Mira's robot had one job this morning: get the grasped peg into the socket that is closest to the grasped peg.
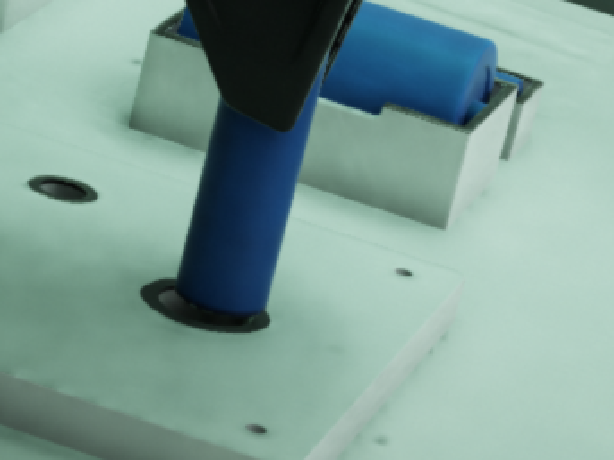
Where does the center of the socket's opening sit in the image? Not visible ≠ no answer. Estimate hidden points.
(206, 305)
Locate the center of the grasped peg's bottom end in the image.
(219, 299)
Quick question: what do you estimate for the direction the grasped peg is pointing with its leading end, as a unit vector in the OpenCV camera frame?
[-0.24, 0.91, 0.35]
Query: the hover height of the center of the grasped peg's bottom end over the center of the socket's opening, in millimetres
1.7
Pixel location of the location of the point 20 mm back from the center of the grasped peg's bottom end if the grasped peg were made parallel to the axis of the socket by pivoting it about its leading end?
(246, 191)
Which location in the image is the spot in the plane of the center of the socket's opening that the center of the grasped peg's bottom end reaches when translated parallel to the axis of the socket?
(217, 308)
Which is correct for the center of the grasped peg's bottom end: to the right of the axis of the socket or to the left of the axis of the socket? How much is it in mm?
2.0 mm right
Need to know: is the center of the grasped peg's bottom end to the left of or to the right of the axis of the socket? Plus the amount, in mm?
2.0 mm right
